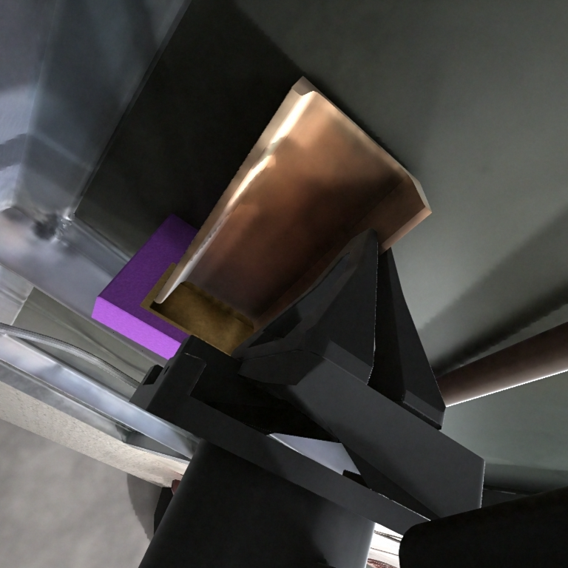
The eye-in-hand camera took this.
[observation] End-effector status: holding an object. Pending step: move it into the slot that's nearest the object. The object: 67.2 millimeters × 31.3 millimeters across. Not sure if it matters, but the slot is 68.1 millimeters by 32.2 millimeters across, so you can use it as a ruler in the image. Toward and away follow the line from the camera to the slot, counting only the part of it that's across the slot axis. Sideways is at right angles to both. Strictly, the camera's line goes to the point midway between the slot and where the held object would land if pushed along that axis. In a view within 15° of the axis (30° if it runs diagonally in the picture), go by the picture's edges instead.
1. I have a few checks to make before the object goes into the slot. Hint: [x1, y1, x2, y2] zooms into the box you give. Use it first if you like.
[80, 120, 430, 470]
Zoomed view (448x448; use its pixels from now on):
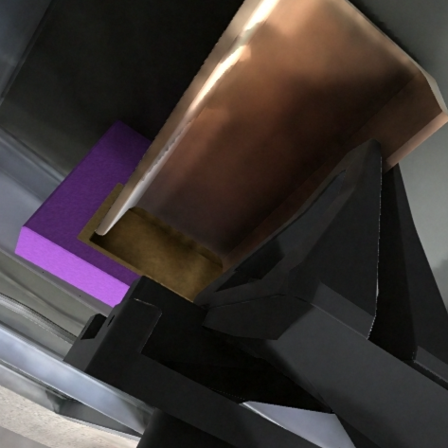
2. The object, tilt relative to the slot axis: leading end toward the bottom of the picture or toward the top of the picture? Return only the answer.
Down
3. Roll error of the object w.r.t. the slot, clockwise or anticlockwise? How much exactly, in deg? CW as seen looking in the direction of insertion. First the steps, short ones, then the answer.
Across its leading end, its midline runs from (110, 209) to (230, 282)
Matched to the slot, that would run from (110, 208) to (230, 283)
So it's rolled about 1° anticlockwise
Answer: Anticlockwise, 1 deg
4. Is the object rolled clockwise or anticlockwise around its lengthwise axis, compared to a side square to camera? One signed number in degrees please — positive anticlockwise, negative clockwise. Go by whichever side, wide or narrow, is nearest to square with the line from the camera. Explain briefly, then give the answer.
Across its leading end, its midline runs from (110, 209) to (230, 282)
Square to the camera, that would run from (118, 201) to (226, 292)
So it's rolled about 12° anticlockwise
Answer: 12
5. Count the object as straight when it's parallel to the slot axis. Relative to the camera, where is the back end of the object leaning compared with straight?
Away from the camera
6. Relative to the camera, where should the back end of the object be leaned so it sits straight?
Toward the camera
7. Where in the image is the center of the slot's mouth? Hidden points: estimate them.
(169, 251)
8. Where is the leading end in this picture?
(173, 247)
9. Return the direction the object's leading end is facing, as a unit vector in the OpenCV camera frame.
[-0.58, 0.57, 0.58]
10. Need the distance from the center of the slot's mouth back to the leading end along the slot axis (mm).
5.6 mm
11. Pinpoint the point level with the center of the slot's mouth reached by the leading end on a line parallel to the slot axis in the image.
(168, 251)
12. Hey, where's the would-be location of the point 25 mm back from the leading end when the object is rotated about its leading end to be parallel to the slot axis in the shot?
(194, 226)
